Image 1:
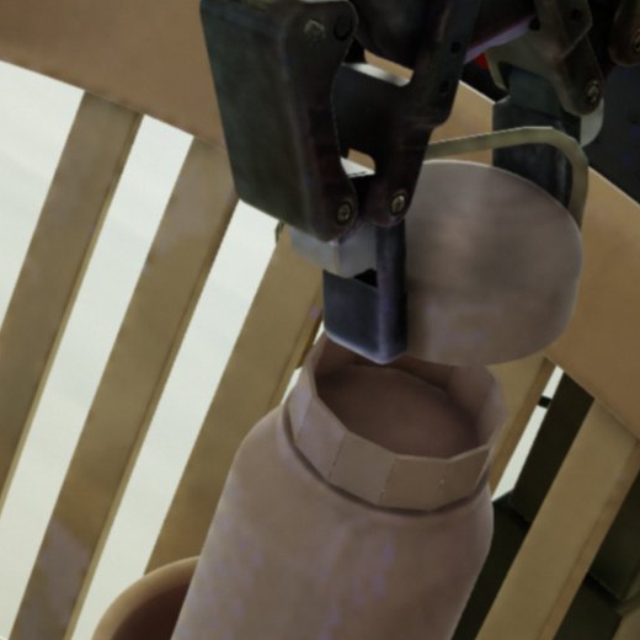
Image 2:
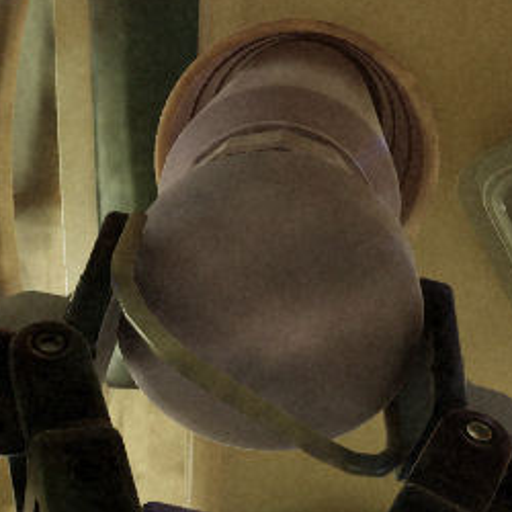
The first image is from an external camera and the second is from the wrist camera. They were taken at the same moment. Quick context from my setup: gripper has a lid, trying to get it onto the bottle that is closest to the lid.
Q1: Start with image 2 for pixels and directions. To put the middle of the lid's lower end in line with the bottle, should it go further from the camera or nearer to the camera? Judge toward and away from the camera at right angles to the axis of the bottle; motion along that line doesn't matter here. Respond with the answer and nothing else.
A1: Further
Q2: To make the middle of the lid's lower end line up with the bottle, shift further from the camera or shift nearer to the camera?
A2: Further
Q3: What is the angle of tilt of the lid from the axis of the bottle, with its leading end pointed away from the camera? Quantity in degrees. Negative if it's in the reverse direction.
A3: -9
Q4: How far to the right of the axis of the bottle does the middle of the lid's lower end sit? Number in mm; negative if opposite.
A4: 2.1
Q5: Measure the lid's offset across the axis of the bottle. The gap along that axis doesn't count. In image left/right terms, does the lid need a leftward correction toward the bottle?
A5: Yes
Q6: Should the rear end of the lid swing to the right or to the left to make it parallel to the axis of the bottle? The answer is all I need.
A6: Left
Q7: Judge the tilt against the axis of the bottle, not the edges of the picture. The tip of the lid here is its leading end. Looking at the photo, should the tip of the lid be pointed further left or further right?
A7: It should be pointed further right.
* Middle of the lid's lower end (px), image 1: [453, 290]
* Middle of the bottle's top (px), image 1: [407, 386]
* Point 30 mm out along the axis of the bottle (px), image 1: [441, 300]
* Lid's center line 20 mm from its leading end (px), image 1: [463, 224]
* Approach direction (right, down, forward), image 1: [-0.27, 0.73, 0.62]
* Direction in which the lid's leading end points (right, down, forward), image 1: [-0.11, 0.79, 0.60]
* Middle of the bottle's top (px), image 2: [268, 248]
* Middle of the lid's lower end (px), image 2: [270, 285]
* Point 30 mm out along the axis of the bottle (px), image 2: [259, 286]
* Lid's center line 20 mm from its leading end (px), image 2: [266, 335]
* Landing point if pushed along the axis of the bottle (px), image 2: [279, 238]
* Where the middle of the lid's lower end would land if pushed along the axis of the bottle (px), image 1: [411, 397]
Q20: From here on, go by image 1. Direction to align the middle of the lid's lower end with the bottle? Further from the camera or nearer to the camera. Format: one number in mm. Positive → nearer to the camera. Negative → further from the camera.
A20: -3.2
